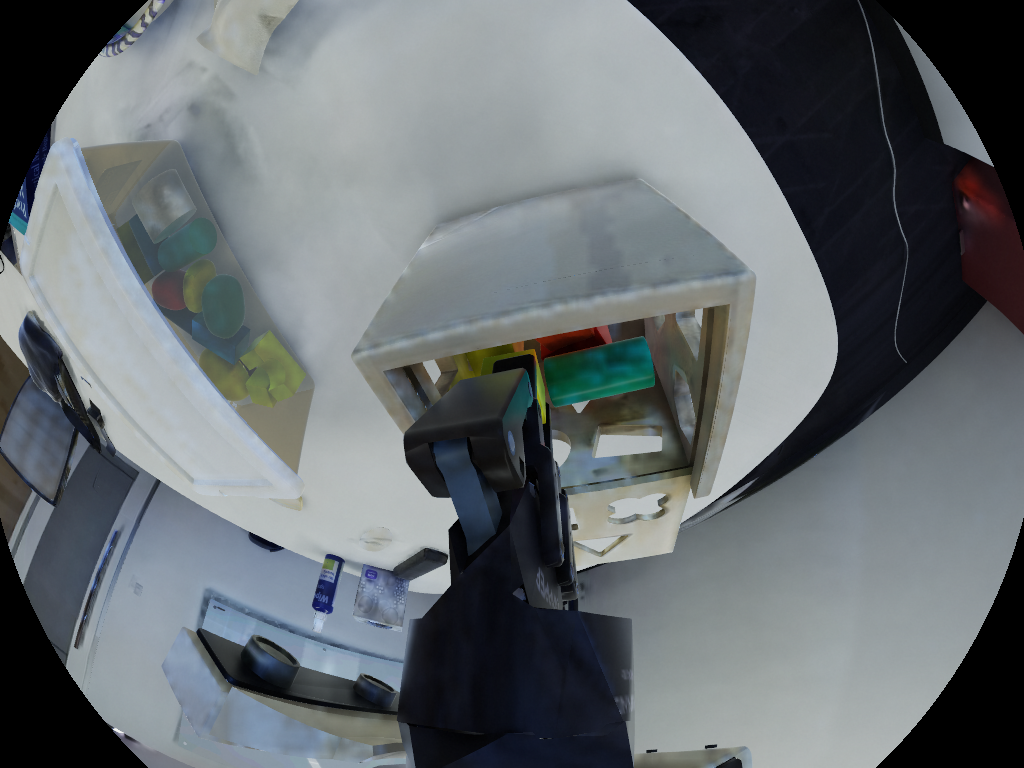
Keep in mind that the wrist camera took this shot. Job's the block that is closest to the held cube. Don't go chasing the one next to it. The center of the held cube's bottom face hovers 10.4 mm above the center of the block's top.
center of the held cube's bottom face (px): x=514, y=373
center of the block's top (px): x=493, y=364
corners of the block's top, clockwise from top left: x=462, y=350, x=510, y=340, x=523, y=377, x=479, y=385
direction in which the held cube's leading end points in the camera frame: [0.04, -0.64, 0.77]
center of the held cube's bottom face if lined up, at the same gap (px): x=492, y=375
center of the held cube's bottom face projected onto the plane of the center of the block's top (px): x=515, y=362
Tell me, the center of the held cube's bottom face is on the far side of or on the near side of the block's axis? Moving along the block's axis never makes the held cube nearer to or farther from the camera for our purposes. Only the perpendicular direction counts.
near side
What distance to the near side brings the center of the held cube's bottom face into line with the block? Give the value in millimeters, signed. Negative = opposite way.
-3
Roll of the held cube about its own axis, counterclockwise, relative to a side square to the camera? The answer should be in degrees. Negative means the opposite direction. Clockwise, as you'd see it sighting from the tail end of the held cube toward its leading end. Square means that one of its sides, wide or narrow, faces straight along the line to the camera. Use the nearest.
17
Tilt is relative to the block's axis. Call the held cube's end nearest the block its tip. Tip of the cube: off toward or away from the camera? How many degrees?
Away, 3°
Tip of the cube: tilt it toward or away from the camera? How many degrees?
Toward, 3°
